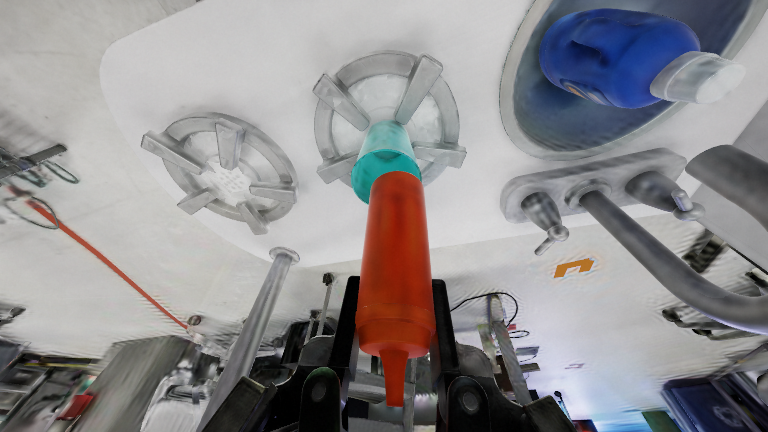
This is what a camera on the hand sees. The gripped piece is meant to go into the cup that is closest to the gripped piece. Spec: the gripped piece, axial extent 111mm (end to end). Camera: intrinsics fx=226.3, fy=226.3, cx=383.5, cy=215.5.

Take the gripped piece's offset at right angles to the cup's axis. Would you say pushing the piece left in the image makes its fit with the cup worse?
No

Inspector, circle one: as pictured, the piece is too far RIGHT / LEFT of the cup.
Right

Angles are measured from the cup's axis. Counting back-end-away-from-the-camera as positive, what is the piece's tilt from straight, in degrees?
4 degrees

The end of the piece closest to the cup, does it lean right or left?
It leans right.

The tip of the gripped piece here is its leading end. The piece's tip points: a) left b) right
b

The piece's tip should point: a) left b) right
a

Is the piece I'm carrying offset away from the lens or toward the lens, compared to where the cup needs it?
It's offset away from the lens.

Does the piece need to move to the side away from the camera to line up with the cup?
No
